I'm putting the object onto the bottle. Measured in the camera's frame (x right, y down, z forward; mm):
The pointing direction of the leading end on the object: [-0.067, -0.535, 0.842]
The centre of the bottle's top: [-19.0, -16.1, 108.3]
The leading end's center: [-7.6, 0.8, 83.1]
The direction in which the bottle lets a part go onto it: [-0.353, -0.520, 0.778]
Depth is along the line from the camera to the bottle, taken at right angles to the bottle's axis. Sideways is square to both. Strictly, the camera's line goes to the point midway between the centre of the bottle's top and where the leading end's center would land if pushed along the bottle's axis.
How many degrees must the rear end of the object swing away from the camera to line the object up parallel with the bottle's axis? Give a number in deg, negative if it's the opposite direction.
+7
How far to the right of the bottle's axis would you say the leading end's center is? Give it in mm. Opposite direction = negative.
0
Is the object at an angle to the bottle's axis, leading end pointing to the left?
no
